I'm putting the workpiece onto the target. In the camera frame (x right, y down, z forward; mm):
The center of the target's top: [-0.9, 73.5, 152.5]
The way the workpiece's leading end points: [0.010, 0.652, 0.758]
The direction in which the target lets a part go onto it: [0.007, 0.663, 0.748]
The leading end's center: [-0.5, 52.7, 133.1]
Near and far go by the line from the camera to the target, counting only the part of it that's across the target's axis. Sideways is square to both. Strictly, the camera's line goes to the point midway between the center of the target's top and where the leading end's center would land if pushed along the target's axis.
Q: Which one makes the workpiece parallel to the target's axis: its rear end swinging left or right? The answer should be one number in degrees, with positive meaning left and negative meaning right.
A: -0.2
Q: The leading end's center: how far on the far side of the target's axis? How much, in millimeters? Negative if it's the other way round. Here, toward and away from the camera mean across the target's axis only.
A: 2.6
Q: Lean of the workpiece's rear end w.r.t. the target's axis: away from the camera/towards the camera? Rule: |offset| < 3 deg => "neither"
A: neither
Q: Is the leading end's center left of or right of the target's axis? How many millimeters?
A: Right, 0.7 mm
